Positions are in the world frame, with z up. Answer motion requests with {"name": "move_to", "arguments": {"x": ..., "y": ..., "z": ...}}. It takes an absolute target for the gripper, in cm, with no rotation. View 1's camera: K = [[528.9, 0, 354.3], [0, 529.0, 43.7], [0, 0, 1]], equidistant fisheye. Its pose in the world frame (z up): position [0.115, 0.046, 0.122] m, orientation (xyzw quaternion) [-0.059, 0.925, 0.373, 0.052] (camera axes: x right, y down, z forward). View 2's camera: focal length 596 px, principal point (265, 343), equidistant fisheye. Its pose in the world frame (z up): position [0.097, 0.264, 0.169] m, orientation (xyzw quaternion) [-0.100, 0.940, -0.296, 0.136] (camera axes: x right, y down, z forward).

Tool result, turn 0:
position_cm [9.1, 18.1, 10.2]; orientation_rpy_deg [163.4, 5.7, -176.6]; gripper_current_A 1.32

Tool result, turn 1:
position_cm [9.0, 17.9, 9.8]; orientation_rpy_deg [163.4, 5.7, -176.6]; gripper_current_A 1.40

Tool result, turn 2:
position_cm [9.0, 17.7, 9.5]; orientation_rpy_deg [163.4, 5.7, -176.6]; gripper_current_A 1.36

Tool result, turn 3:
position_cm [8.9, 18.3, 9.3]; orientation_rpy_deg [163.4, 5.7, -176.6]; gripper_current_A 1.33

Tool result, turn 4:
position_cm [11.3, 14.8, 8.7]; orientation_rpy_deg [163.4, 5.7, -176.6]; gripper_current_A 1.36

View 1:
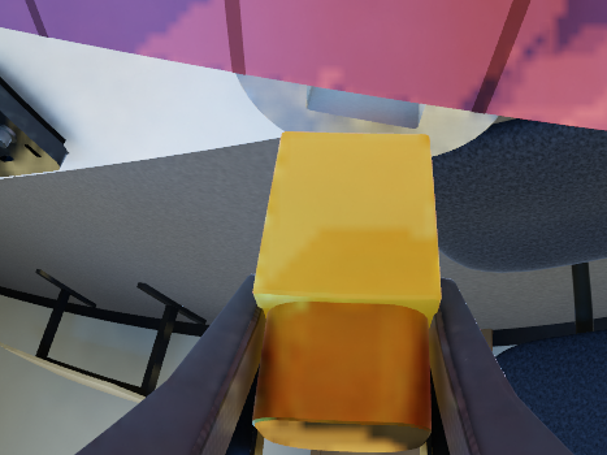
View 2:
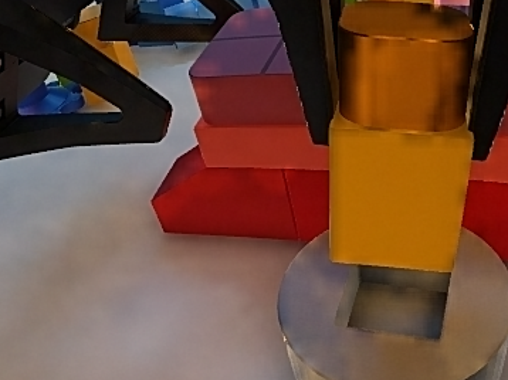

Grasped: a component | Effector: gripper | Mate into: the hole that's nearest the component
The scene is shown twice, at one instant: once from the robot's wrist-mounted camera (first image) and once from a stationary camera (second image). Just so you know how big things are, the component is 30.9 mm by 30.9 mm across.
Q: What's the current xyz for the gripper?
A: [11.3, 14.8, 8.7]
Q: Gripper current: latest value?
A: 1.36 A
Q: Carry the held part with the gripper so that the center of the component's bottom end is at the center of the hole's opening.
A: {"name": "move_to", "arguments": {"x": 11.4, "y": 14.6, "z": 5.9}}
